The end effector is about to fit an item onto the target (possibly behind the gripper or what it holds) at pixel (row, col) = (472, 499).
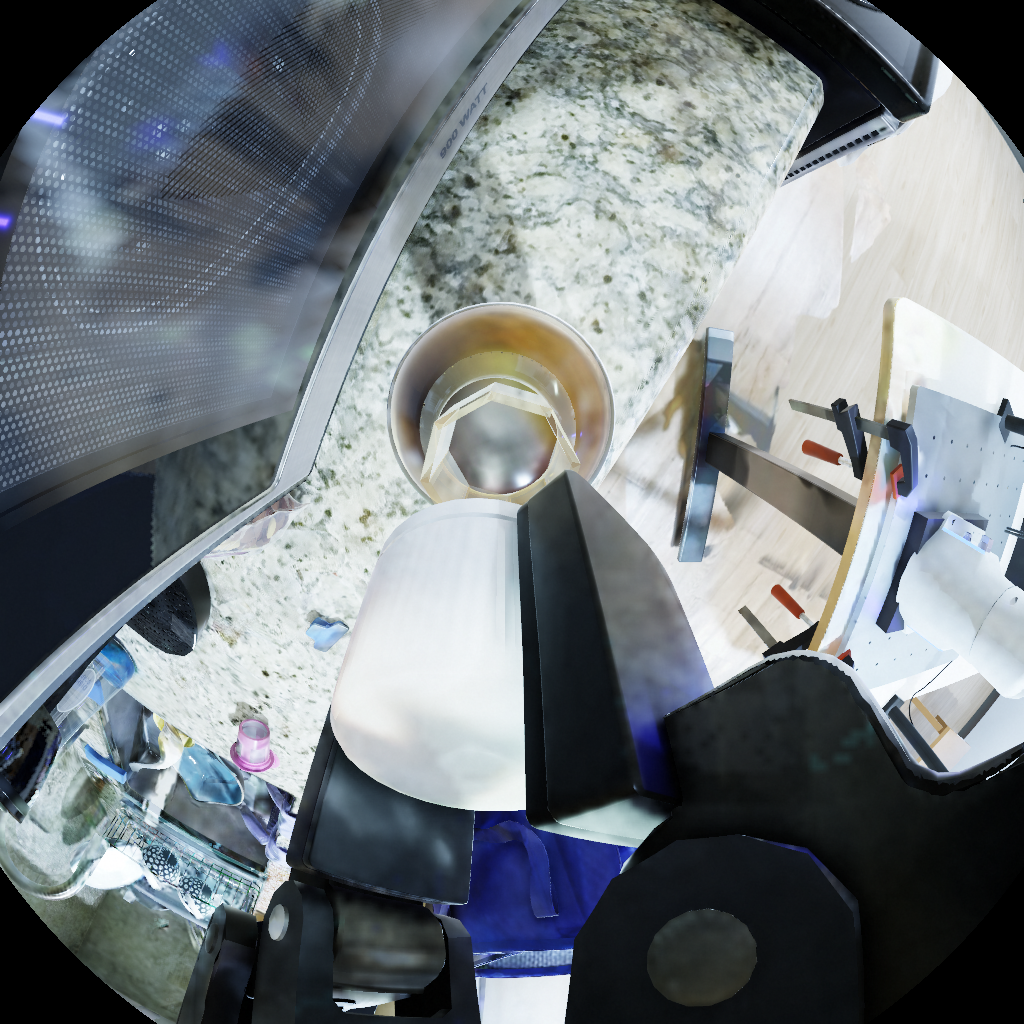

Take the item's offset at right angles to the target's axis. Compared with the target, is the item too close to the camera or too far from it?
Too far
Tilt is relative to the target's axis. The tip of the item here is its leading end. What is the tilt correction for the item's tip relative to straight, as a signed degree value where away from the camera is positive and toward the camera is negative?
+9°
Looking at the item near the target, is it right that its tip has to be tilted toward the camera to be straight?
No
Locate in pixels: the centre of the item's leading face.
(483, 596)
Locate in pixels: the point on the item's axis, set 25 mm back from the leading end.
(466, 760)
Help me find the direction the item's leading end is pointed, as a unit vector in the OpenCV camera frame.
[0.02, -0.49, 0.87]
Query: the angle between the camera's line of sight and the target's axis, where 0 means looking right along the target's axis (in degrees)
16°
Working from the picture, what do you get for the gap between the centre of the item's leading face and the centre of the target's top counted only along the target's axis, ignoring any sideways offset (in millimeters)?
14 mm
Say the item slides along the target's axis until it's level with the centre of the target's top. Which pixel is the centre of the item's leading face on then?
(488, 551)
